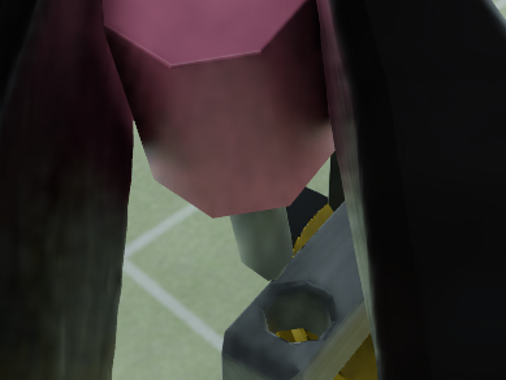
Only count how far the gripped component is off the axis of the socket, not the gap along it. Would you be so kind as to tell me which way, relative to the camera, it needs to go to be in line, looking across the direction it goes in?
Toward the camera
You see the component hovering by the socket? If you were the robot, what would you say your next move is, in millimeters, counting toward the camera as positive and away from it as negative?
+3 mm
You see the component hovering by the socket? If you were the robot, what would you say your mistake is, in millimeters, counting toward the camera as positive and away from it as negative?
-3 mm
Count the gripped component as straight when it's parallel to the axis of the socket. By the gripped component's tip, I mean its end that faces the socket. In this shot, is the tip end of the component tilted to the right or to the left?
It's tilted to the right.
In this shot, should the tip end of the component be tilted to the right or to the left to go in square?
It should be tilted to the left.
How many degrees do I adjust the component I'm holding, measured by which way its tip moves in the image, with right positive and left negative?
-6°
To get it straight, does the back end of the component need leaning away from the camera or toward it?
Away from the camera
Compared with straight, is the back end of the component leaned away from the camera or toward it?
Toward the camera
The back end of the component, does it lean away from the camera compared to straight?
No
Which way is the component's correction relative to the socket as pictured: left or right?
Right
